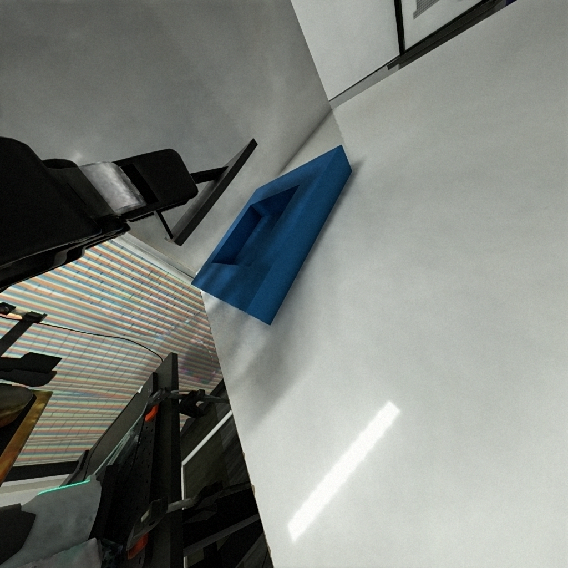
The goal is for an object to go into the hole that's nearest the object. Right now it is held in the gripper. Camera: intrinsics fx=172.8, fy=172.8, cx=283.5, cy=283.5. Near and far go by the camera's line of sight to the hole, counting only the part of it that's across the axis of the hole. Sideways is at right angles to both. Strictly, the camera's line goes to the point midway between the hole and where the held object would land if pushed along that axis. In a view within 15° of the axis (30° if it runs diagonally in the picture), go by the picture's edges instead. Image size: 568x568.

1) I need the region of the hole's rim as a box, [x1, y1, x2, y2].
[211, 184, 300, 266]
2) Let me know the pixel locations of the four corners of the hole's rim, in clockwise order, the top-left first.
(250, 204), (300, 184), (249, 266), (211, 262)
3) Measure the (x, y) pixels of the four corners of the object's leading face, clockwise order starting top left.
(220, 177), (260, 145), (183, 248), (169, 242)
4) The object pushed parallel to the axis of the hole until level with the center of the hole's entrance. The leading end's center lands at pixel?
(244, 237)
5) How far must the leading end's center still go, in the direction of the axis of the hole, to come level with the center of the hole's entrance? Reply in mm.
33.2 mm
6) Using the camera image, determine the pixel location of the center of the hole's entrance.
(250, 228)
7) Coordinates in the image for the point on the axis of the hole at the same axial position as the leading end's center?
(214, 193)
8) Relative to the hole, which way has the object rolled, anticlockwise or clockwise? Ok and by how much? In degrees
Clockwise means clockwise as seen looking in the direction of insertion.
clockwise, 6 deg
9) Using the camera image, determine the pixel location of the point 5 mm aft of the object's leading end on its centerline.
(200, 196)
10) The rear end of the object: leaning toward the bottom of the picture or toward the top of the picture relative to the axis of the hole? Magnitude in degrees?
down, 1 deg
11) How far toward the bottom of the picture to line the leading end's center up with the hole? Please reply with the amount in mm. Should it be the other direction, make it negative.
-8.0
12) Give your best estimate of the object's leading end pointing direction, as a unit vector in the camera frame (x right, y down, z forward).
[0.61, 0.49, 0.62]
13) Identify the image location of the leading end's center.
(207, 202)
